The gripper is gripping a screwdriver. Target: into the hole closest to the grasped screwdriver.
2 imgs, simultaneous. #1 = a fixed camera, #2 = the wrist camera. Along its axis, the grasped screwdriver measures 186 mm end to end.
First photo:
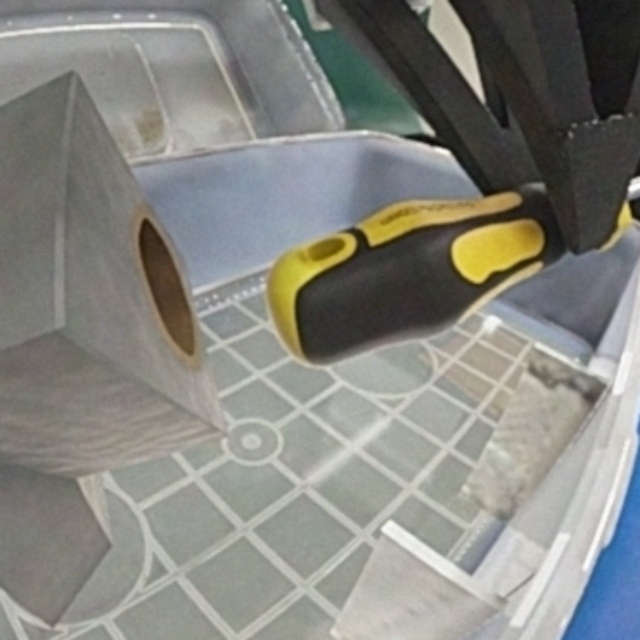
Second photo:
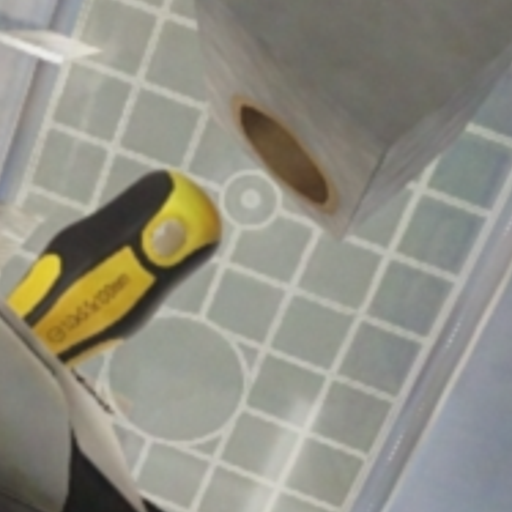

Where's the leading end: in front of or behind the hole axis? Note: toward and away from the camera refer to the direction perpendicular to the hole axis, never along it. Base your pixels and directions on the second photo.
behind
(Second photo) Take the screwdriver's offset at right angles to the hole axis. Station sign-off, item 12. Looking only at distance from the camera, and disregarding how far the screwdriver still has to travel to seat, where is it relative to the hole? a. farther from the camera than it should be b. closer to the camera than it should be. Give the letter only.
a
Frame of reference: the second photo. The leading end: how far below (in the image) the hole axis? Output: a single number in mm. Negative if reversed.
-4
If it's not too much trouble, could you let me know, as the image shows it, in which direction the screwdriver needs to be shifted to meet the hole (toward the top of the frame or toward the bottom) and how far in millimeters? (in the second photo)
Toward the bottom of the frame, 4 mm
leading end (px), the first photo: (270, 321)
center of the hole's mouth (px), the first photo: (168, 286)
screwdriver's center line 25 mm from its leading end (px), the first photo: (388, 280)
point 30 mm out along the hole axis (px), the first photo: (322, 233)
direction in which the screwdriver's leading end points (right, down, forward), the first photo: [-0.94, 0.32, -0.09]
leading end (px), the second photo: (205, 193)
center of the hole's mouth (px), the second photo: (281, 155)
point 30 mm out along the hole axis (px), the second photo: (174, 246)
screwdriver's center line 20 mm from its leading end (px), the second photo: (137, 249)
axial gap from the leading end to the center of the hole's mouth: 16 mm
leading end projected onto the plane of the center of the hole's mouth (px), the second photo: (255, 150)
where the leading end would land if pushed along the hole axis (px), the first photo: (196, 346)
